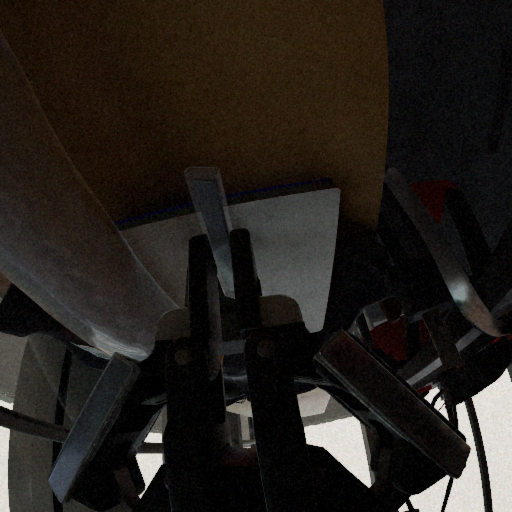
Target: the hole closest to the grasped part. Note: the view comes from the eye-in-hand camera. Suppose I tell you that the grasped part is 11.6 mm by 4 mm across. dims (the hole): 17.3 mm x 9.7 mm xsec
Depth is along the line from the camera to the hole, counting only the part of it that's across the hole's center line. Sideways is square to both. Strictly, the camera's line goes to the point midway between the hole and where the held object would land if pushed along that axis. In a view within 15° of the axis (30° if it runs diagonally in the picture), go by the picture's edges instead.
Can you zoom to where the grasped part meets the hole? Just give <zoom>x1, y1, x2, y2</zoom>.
<zoom>190, 240, 290, 340</zoom>
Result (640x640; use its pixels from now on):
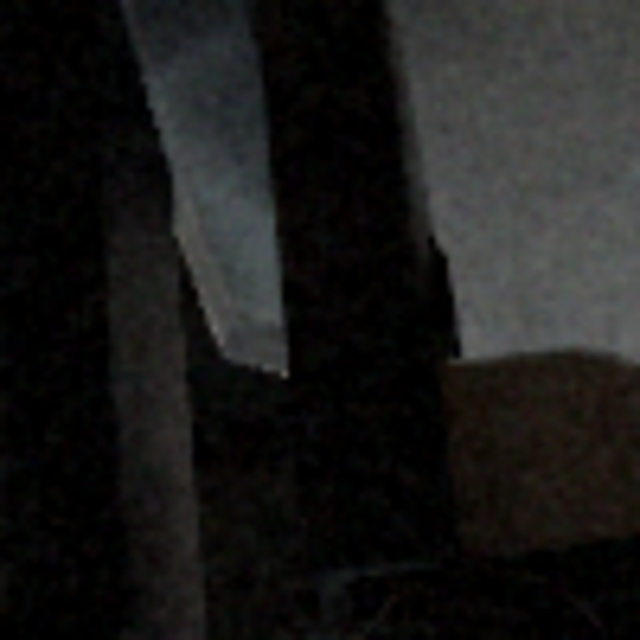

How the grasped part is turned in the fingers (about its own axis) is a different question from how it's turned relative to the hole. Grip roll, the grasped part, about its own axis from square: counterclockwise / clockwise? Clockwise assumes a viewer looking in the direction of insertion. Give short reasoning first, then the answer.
Across its leading end, its midline runs from (229, 340) to (366, 376)
Square in the fingers, that would run from (223, 368) to (371, 347)
So it's rolled about 26° clockwise
Final answer: Clockwise

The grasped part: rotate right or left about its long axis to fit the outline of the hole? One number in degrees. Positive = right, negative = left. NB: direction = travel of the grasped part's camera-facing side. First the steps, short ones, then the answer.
Across its leading end, its midline runs from (229, 340) to (366, 376)
Matched to the hole, that would run from (222, 367) to (371, 348)
So it's rolled about 25° left
Final answer: +25

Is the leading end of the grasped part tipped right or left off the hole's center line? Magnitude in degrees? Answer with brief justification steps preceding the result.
Leading end at (296, 358)
30 mm back along its center line: (219, 96)
If it were straight, that would be at (181, 114)
The difference has a component of 42.0 px right
At about 15.92 px/mm, that's 42.0 / 15.92 = 2.6 mm
Its rear end leans asin(2.6 / 30) = 5° that way, so its leading end points left
Final answer: Left, 5°

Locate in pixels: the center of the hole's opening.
(238, 410)

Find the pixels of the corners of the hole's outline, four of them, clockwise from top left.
(136, 376), (338, 342), (346, 446), (136, 479)

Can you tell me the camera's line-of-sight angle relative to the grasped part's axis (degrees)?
35°

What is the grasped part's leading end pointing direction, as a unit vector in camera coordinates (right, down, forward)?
[0.10, 0.67, 0.74]

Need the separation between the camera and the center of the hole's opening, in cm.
13.2 cm

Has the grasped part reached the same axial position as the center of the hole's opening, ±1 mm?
No

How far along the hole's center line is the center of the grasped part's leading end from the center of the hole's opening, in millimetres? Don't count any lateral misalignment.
6.3 mm

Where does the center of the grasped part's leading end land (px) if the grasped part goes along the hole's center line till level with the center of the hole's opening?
(316, 398)
